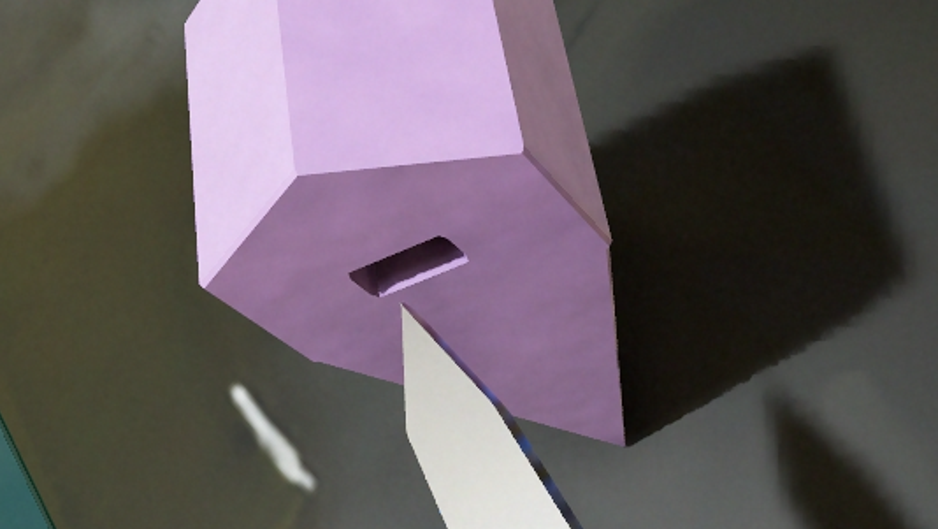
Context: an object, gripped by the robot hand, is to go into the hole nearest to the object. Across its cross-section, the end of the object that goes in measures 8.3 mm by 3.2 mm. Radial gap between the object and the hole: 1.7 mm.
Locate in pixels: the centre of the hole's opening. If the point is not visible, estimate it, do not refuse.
[408, 267]
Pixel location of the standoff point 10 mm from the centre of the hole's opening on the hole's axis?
[421, 352]
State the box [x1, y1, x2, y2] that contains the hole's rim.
[344, 234, 472, 299]
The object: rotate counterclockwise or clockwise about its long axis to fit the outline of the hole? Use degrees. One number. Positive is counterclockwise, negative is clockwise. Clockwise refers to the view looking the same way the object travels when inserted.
-3
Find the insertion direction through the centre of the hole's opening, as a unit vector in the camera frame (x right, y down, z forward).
[-0.12, -0.82, 0.56]
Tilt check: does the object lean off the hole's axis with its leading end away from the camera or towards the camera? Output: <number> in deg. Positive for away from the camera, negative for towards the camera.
5
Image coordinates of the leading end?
[407, 305]
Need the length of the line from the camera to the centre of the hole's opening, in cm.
15.4 cm
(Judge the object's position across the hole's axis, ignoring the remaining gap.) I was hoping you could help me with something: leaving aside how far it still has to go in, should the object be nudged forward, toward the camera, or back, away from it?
back
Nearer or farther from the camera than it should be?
nearer
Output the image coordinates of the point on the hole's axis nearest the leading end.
[415, 316]
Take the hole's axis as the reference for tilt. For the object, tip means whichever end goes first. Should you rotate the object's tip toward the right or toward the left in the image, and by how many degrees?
Toward the right, 12°
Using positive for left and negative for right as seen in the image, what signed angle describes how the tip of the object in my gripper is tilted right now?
12°
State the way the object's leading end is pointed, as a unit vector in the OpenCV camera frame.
[-0.31, -0.71, 0.63]
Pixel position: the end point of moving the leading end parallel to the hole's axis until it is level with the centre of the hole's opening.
[400, 256]
